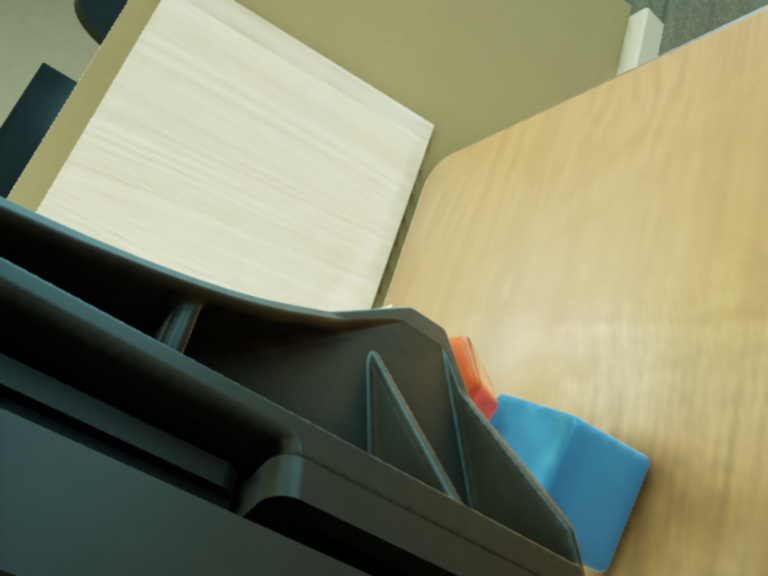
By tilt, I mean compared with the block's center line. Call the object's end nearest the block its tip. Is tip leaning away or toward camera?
away

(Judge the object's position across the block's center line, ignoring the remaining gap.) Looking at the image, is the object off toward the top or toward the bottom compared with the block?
It's off toward the top of the image.

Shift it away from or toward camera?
Toward

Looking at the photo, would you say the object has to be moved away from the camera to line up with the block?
No
